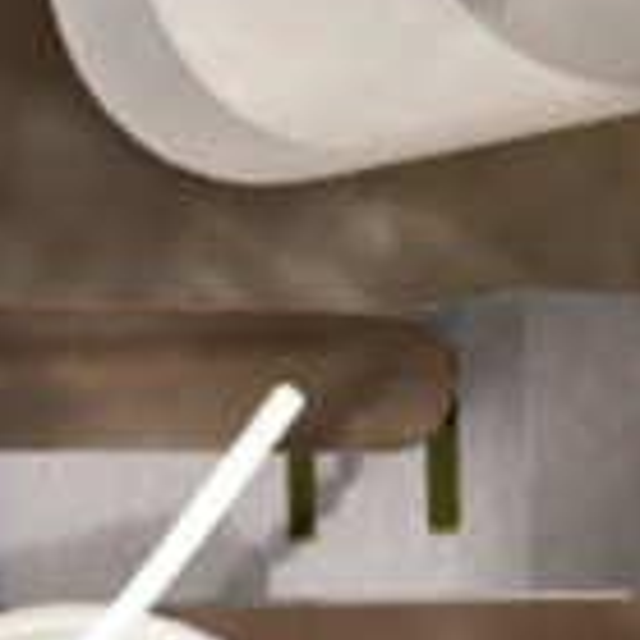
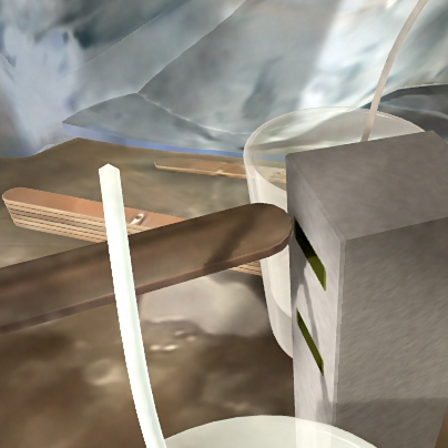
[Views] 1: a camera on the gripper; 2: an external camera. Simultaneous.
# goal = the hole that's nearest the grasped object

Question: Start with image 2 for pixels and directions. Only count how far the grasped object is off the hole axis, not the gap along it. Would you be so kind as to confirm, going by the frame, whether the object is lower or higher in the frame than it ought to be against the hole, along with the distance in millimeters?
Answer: Higher, 5.5 mm

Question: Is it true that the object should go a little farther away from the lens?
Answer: No

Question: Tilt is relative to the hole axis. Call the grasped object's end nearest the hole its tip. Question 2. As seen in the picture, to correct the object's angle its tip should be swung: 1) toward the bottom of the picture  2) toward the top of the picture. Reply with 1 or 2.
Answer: 1

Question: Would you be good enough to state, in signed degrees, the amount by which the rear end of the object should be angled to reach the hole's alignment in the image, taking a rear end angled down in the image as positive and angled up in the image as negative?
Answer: -3°

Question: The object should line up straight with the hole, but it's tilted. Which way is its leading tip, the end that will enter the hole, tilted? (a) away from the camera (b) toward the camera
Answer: b

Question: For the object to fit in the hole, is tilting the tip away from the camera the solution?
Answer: Yes
